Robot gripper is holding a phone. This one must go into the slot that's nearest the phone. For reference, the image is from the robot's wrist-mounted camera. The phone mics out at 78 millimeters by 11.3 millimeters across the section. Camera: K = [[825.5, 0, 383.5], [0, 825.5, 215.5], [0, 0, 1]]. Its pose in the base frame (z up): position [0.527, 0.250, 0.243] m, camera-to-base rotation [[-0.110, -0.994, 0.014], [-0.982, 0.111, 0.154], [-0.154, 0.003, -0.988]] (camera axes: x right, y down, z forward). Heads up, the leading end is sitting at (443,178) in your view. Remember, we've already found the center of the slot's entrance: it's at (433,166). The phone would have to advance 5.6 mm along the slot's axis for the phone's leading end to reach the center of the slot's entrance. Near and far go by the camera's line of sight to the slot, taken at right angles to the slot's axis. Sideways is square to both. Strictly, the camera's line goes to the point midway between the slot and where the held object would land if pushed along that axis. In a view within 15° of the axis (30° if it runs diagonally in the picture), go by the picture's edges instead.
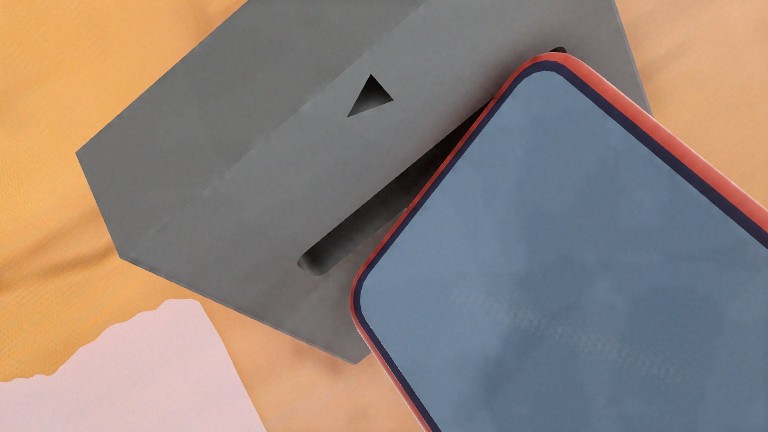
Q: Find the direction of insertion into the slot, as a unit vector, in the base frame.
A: [0.75, 0.48, -0.46]

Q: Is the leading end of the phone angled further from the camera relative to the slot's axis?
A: Yes

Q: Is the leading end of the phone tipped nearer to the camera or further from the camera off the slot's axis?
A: Further

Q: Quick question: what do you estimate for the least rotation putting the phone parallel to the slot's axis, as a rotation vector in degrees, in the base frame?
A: [1, -4, -3]

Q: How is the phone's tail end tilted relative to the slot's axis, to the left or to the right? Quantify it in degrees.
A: 3° right

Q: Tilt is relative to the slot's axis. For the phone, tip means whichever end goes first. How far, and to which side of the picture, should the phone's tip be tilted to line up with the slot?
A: 3° to the right

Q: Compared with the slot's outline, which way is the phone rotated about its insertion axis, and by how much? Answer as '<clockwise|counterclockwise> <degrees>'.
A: counterclockwise 16

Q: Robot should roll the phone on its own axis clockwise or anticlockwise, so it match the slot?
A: clockwise

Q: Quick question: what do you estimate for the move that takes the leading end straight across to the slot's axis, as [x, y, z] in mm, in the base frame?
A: [-0.9, -0.3, -1.8]

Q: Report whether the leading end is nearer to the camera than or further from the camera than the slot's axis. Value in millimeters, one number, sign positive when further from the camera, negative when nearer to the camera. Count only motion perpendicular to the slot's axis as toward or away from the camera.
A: -2.0

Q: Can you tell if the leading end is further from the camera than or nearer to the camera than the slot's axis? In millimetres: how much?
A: 2.0 mm nearer
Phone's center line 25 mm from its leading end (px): (507,249)
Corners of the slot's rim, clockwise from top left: (291,263), (561,40), (574,69), (318,279)
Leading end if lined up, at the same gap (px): (446,182)
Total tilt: 5°
